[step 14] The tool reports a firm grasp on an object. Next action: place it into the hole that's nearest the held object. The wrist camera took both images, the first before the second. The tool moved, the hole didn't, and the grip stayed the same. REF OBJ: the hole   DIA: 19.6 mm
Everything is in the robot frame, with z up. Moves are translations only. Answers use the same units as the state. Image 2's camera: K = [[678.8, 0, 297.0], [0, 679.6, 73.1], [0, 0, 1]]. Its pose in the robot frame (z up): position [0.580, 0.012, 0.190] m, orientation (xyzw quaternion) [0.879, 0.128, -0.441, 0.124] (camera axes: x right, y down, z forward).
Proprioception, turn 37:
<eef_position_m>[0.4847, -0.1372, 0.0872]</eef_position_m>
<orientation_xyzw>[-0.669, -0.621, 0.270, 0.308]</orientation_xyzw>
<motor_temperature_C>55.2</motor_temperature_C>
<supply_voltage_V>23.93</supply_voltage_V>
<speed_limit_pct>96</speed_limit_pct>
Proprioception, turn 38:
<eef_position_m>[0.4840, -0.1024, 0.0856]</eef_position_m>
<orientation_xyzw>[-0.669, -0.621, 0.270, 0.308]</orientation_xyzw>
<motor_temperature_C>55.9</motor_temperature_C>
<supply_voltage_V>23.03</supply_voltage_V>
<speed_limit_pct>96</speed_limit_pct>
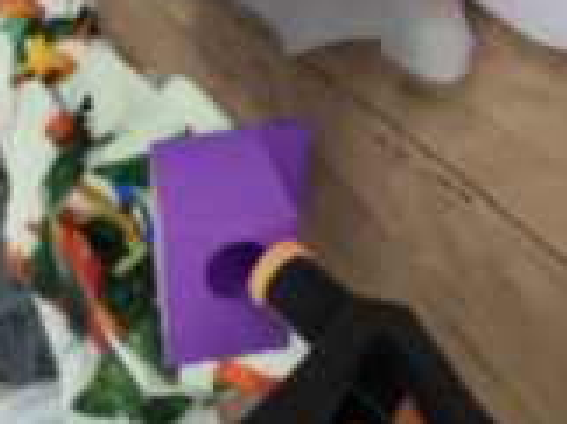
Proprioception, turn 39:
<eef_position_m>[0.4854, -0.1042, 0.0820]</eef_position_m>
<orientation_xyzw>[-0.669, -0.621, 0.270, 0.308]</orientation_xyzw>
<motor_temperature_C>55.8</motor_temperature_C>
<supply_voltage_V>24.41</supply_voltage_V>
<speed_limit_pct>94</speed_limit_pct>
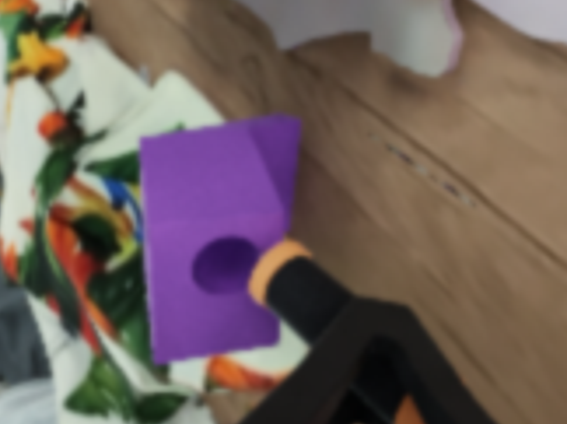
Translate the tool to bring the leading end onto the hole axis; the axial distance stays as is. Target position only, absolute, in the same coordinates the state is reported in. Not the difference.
[0.4810, -0.1063, 0.0936]

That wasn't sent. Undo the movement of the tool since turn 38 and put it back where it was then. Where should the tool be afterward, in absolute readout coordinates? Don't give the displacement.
[0.4840, -0.1024, 0.0856]
